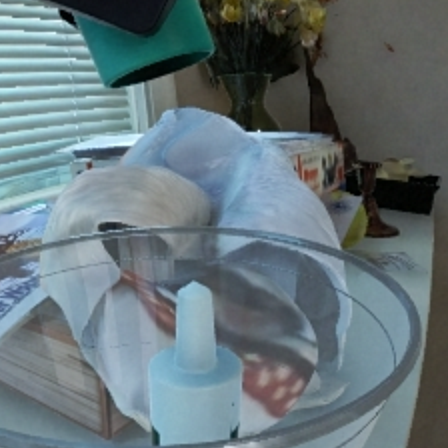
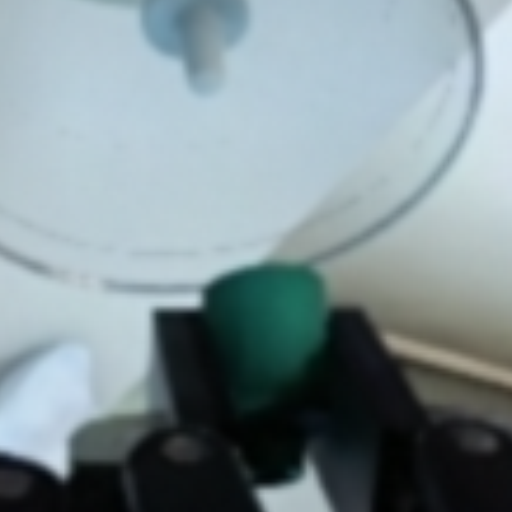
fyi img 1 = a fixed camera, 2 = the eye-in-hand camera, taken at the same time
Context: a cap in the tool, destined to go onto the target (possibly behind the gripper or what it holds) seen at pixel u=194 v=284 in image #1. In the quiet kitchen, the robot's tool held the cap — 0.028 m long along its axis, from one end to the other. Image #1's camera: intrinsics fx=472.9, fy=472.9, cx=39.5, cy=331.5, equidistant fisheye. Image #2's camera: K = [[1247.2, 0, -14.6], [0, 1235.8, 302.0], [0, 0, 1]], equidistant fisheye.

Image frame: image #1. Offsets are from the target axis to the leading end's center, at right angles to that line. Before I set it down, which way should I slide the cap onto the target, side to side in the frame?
Right
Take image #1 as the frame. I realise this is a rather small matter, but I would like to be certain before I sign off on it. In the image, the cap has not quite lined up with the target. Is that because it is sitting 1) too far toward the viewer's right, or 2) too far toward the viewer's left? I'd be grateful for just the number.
2
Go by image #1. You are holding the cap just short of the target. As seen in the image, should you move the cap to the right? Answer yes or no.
Yes
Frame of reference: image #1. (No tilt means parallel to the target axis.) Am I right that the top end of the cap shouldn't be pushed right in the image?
No
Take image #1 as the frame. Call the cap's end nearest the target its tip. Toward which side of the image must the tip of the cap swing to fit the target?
Left
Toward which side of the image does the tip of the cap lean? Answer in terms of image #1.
Right
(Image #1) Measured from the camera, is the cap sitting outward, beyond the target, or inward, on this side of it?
Inward
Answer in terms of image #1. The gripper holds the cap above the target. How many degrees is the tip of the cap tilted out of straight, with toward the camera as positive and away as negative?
+5°
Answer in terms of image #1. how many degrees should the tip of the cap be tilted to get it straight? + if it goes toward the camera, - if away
-5°
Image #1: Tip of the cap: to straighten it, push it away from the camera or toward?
Away
